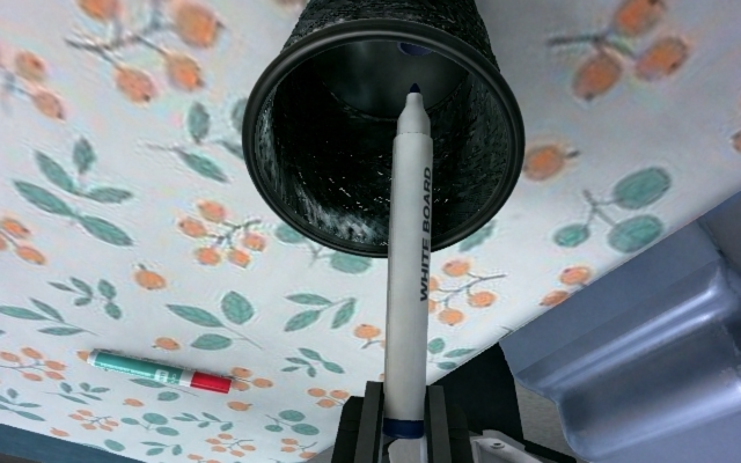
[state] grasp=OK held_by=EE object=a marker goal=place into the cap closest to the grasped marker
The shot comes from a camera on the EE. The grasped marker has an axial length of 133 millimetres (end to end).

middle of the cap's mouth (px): [416, 44]
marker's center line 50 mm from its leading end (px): [411, 198]
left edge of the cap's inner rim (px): [400, 44]
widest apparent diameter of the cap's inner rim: 33 px
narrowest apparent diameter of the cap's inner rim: 21 px
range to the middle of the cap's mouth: 20.2 cm
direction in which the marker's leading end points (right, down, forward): [0.06, -0.96, 0.28]
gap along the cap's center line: 16.4 mm
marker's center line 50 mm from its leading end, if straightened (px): [411, 201]
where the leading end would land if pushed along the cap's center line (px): [416, 48]

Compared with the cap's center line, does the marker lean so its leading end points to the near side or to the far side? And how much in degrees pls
far side, 3 degrees

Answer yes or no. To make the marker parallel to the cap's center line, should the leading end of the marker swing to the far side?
no

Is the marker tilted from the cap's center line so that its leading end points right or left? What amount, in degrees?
0 degrees

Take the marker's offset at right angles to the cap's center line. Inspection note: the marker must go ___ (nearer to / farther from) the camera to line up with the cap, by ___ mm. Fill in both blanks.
Nearer to, 2.8 mm

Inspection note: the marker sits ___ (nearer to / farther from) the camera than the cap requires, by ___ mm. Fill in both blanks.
Farther from, 2.8 mm
